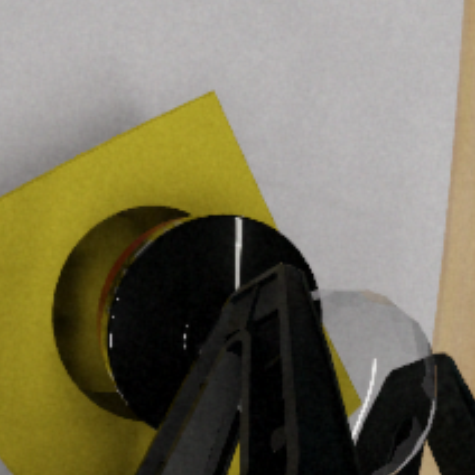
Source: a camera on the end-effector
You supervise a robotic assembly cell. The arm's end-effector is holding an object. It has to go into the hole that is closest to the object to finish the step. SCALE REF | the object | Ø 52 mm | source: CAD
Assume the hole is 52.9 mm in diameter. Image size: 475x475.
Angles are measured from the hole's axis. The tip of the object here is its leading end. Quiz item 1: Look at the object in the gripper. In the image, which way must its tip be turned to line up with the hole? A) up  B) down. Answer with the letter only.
B
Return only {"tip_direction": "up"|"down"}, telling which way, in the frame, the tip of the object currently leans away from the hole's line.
{"tip_direction": "up"}
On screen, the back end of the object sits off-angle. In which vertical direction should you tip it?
Up
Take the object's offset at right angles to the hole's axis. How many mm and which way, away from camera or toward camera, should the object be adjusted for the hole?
7.9 mm toward the camera.
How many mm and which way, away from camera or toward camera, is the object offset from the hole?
7.9 mm away from the camera.
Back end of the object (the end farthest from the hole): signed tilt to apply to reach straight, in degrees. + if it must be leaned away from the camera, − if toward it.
3°
